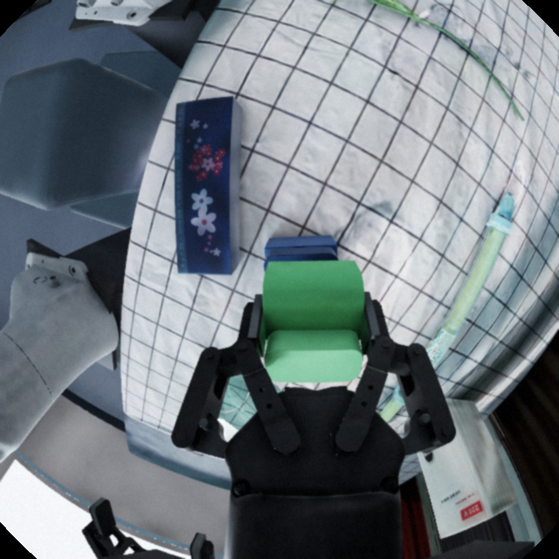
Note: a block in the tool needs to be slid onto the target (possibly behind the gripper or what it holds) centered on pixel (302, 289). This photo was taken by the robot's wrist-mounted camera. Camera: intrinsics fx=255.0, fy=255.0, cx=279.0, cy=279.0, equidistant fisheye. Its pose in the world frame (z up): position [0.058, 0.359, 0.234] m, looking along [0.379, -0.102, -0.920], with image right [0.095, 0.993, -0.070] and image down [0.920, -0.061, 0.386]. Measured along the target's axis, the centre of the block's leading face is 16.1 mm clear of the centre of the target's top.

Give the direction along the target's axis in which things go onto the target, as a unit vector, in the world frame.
[0.00, 0.00, -1.00]

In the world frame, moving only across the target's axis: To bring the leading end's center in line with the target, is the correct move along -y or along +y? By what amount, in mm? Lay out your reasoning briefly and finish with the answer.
Move right ≈ -7.0 mm, along [-0.01, 1.00, 0.00]
Move to the far side ≈ -1.2 mm, along [1.00, 0.01, 0.00]
y: -7.0 × 1.0 + -1.2 × 0.01 = -7.0 mm
Answer: -y, 7.0 mm

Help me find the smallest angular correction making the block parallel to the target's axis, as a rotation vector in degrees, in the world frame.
[-1, -2, 0]

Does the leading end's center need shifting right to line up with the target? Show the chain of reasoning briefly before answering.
Leading end at [312, 299], target at [302, 289]
Gap along the axis ≈ 16.1 mm
Pushed straight on, it lands at [311, 290]
Its miss has a component of 8.6 px right
Scale that way ≈ 1.23 px/mm
Offset = 8.6 / 1.23 = 7.0 mm
Answer: No

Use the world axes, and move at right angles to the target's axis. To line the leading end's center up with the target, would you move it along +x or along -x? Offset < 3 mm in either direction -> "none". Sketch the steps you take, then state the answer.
Move right ≈ -7.0 mm, along [-0.01, 1.00, 0.00]
Move to the far side ≈ -1.2 mm, along [1.00, 0.01, 0.00]
x: -7.0 × -0.01 + -1.2 × 1.0 = -1.1 mm
Answer: none

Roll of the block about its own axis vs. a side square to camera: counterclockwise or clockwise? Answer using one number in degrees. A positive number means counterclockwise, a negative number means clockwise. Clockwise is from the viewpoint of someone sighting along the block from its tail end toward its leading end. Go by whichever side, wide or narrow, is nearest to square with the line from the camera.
-3

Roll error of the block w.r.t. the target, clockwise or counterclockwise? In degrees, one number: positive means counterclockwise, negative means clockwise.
-1

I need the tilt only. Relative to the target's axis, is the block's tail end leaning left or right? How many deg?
Left, 1°

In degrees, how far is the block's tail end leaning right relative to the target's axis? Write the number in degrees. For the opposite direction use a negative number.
-1
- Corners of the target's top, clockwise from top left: [262, 255], [339, 252], [338, 319], [268, 321]
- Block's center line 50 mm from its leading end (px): [314, 340]
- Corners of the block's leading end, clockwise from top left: [268, 261], [355, 260], [349, 331], [273, 332]
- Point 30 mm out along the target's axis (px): [302, 307]
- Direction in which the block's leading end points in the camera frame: [0.08, -0.42, 0.91]
